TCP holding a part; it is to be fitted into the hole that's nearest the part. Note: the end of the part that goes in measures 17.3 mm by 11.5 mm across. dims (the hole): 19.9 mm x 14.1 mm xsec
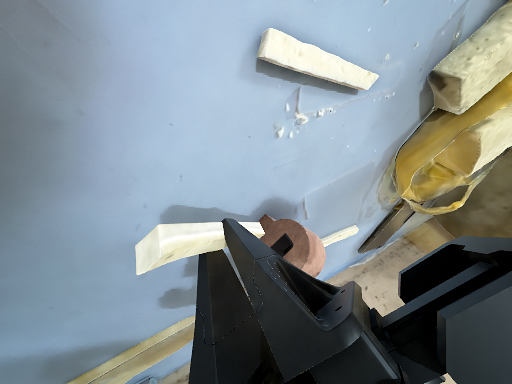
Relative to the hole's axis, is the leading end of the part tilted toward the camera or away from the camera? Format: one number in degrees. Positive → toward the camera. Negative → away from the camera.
-17
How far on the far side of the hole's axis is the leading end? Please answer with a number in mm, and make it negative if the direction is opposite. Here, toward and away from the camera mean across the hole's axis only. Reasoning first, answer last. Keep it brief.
Leading end at (255, 232), hole at (281, 247)
Gap along the axis ≈ 35.9 mm
Pushed straight in, it lands at (277, 241)
Its miss has a component of 5.8 px away from the camera
Scale that way ≈ 0.89 px/mm
Offset = 5.8 / 0.89 = 6.5 mm
So: 6.5
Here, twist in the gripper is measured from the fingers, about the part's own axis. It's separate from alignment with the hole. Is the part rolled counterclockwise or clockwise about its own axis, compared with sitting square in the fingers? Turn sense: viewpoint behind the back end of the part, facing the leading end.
clockwise
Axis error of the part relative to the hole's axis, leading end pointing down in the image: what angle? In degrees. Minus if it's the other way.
-13
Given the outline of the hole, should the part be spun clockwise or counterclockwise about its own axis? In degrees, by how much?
12° counterclockwise
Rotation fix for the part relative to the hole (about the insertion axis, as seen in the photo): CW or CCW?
CCW
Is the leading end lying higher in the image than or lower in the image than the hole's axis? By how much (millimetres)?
3.5 mm higher
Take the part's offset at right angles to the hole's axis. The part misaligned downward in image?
No
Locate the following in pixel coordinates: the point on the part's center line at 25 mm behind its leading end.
(241, 234)
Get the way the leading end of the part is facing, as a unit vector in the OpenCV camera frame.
[0.42, 0.13, 0.90]
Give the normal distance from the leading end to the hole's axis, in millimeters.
7.4
